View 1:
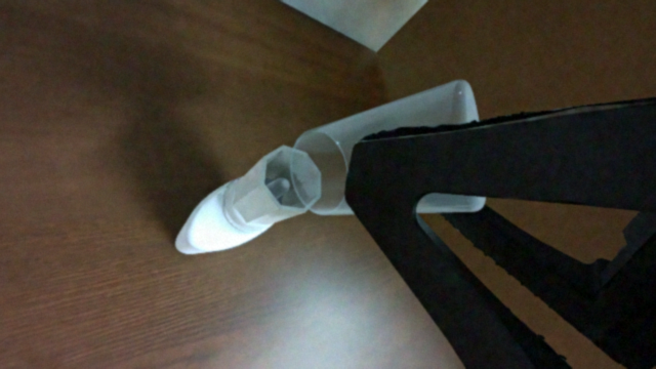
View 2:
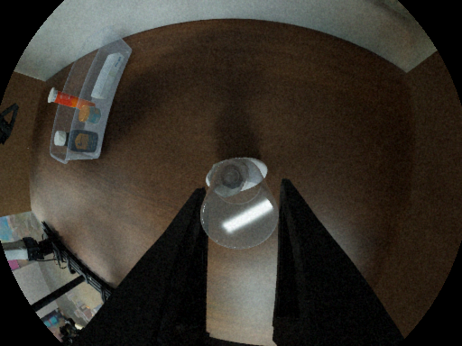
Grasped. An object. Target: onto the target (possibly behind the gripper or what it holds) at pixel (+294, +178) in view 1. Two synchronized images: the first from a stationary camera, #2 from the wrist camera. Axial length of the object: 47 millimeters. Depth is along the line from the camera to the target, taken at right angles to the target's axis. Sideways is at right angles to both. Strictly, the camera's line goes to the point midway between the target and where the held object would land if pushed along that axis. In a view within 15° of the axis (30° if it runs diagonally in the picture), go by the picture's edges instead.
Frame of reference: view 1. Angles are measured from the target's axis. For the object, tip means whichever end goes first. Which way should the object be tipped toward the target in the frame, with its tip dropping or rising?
dropping

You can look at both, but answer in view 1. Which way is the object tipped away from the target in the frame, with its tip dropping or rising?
rising

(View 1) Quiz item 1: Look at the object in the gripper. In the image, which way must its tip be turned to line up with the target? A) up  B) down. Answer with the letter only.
B

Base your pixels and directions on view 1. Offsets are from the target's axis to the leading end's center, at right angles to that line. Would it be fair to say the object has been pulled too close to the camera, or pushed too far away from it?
pushed

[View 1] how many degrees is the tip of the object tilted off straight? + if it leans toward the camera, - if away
+5°
